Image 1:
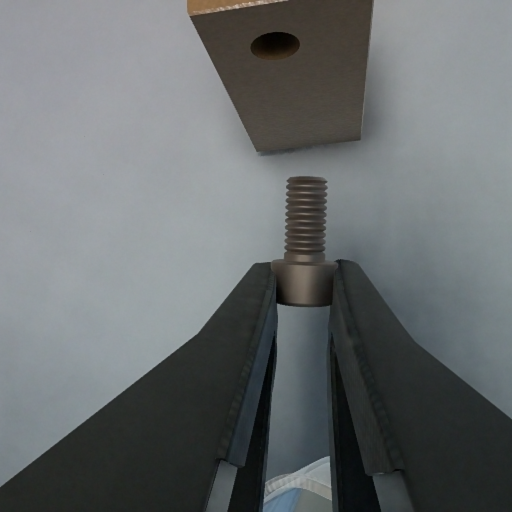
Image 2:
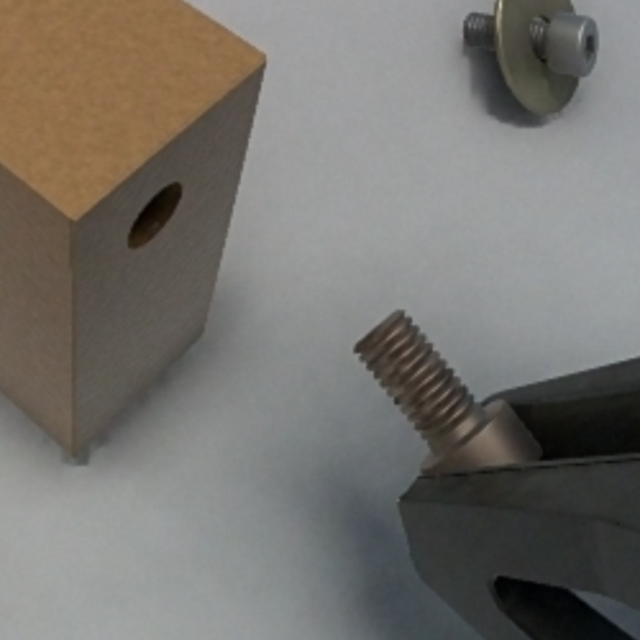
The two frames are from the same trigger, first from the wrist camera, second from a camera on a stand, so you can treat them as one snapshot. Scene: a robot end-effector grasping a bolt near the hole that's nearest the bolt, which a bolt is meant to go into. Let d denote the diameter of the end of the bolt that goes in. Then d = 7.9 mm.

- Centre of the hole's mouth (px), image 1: x=275, y=46
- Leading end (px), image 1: x=307, y=177
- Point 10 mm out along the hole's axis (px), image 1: x=277, y=91
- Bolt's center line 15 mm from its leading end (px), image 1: x=304, y=256
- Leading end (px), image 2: x=376, y=327
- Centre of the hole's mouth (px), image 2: x=155, y=216
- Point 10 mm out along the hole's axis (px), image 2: x=216, y=264
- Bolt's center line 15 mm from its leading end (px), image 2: x=455, y=427
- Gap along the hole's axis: 30.0 mm
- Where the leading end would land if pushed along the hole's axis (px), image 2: x=183, y=176
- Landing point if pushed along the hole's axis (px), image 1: x=297, y=33

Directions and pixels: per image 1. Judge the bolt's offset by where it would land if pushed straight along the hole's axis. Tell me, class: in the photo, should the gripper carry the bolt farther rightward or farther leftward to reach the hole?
It should carry it farther leftward.

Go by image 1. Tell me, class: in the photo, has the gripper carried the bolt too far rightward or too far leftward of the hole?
It has carried it too far rightward.

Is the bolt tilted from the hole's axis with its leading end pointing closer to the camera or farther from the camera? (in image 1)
Closer

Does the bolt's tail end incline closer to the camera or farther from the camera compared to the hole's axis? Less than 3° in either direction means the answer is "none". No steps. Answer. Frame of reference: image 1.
Farther

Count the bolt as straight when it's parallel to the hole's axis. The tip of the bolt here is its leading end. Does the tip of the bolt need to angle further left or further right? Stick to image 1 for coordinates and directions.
Further left

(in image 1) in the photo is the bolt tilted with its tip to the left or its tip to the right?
right

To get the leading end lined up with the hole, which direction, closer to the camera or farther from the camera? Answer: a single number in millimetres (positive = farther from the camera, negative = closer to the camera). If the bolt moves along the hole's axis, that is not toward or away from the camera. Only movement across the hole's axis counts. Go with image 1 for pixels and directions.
+3.9
